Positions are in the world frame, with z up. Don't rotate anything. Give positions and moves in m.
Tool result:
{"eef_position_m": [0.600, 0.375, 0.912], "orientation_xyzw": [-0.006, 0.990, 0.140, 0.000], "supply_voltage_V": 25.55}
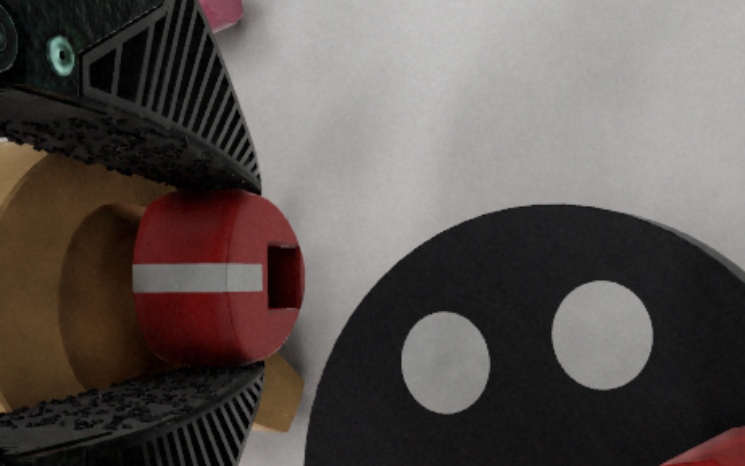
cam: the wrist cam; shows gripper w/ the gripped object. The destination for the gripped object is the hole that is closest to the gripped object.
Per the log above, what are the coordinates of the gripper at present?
[0.600, 0.375, 0.912]
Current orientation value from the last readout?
[-0.006, 0.990, 0.140, 0.000]
